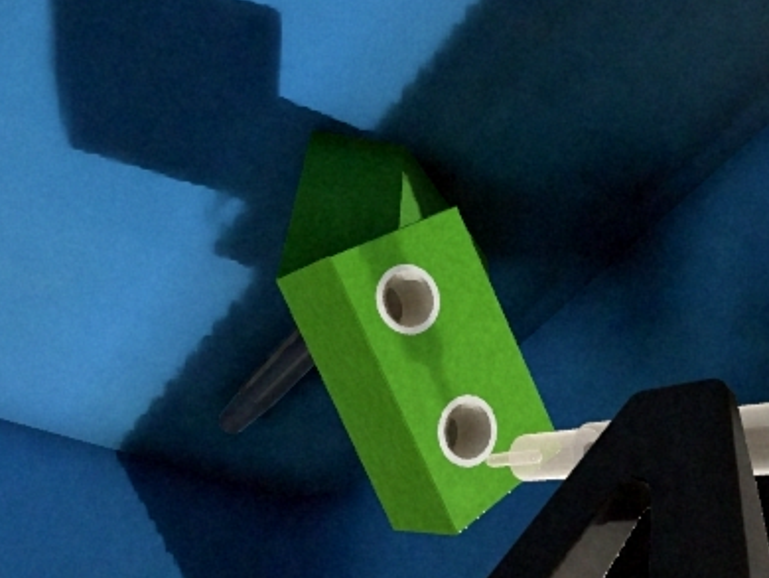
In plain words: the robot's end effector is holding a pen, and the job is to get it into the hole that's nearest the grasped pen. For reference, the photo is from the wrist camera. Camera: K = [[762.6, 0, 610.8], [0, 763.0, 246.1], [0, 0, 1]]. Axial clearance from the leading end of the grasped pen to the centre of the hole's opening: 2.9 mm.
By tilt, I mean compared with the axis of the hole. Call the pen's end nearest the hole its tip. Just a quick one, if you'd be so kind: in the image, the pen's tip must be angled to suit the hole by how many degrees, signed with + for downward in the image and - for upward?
-2°

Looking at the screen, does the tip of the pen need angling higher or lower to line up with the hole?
Higher

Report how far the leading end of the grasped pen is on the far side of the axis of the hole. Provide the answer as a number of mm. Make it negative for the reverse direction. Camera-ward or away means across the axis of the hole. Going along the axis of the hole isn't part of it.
1.8

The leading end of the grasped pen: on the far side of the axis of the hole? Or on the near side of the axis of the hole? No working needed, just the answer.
far side

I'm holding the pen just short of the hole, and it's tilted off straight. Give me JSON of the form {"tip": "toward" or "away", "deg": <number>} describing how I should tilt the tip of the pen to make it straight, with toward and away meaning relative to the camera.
{"tip": "away", "deg": 4}

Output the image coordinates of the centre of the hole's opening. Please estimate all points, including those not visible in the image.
[468, 430]

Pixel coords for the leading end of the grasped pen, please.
[488, 460]

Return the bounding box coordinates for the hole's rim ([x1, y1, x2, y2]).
[444, 402, 491, 459]

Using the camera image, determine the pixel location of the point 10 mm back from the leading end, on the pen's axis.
[530, 457]

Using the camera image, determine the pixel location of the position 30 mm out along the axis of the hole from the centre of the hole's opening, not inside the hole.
[594, 420]

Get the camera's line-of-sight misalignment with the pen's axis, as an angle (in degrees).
40°

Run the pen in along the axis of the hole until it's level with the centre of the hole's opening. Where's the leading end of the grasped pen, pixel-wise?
[477, 460]

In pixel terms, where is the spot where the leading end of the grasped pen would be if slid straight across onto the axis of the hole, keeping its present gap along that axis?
[478, 429]

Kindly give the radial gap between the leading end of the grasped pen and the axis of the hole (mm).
5.2 mm

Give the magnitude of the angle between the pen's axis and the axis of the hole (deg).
5°
